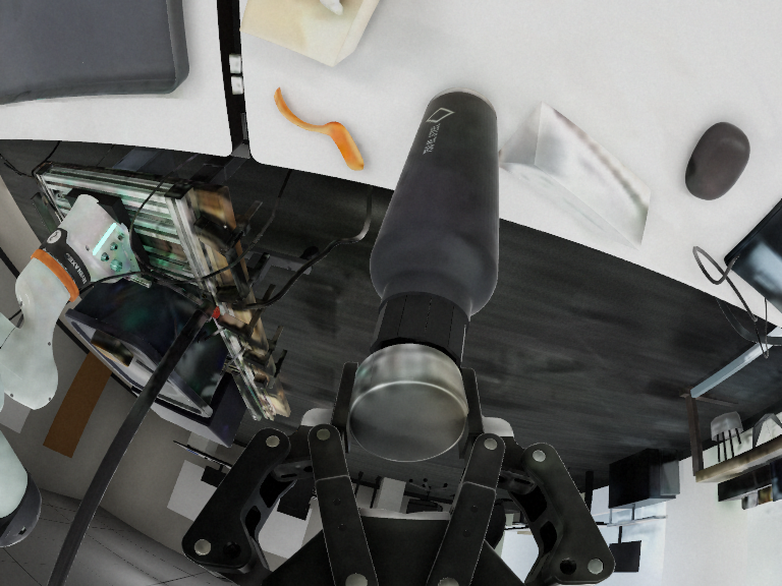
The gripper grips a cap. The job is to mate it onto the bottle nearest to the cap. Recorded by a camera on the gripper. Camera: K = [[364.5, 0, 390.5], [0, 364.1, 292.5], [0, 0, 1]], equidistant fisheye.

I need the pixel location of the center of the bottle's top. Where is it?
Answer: (415, 360)
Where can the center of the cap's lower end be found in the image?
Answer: (407, 389)
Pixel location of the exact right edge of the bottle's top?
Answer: (460, 370)
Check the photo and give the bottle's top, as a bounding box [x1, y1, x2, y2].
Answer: [369, 335, 461, 381]
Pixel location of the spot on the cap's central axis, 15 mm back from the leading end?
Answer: (408, 411)
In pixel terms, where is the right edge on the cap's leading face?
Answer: (460, 394)
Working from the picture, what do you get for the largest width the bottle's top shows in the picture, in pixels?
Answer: 93 px
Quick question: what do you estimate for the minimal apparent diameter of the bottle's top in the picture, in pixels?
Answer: 43 px
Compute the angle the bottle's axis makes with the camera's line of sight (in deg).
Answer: 62.3 degrees
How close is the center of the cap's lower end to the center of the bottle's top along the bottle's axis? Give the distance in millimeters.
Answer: 14 mm
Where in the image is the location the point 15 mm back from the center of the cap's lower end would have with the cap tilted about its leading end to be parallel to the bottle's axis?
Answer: (400, 419)
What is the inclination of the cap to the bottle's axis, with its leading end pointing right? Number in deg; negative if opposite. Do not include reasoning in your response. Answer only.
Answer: -9.0
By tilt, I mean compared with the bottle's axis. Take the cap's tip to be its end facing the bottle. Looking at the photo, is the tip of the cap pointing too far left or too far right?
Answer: It's pointing too far left.
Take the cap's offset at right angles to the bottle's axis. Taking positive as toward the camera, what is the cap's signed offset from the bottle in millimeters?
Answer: -2 mm
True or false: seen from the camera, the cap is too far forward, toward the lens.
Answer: False
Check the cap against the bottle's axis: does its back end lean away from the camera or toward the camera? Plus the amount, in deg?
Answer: Toward, 28.3 degrees
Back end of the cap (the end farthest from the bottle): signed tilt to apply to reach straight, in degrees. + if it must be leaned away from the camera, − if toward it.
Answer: 28.3°
